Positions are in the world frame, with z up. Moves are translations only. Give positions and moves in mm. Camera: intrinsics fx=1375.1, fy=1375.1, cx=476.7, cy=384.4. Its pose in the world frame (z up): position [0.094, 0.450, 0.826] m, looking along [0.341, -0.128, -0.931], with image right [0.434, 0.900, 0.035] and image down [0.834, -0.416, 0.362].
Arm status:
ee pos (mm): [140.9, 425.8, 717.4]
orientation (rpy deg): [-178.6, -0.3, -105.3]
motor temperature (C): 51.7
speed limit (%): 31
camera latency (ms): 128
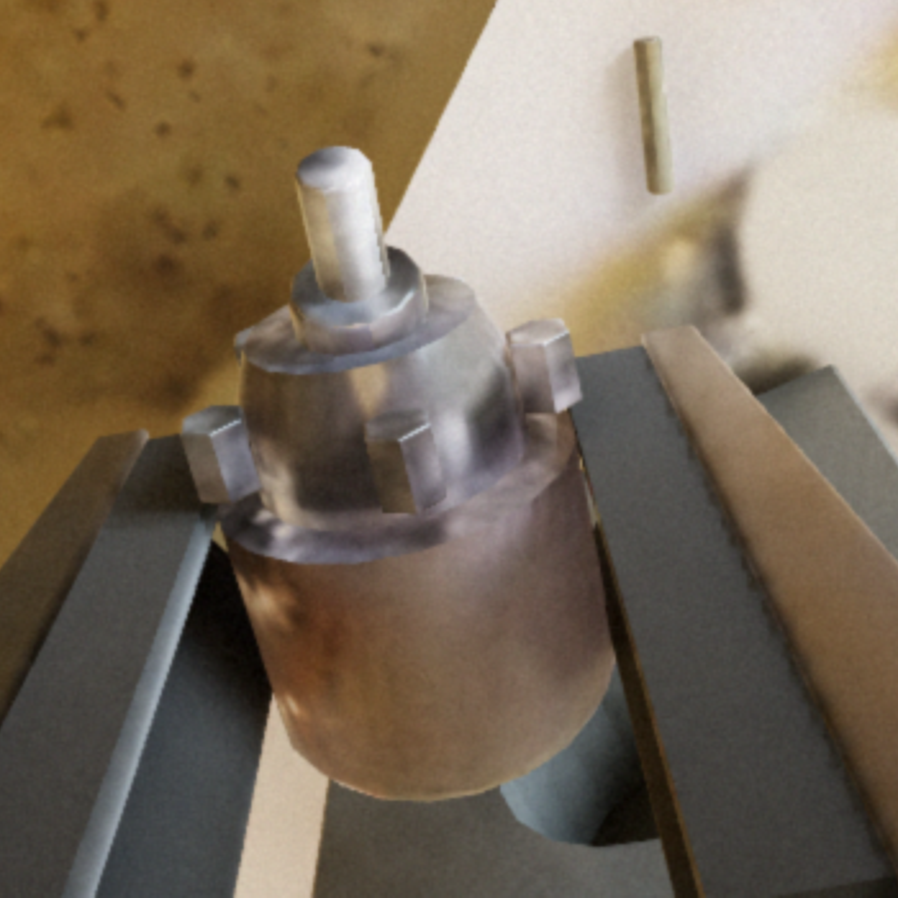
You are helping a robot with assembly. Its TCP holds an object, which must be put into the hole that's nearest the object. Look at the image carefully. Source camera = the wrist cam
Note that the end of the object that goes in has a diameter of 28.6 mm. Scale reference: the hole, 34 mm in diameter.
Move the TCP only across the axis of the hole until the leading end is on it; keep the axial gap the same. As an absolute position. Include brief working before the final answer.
Now at [140.9, 425.8, 717.4]
Move by [0.0, 13.6, -11.6]
x: 140.9 + 0.0 = 140.9
y: 425.8 + 13.6 = 439.4
z: 717.4 - 11.6 = 705.8
Answer: [140.9, 439.4, 705.8]
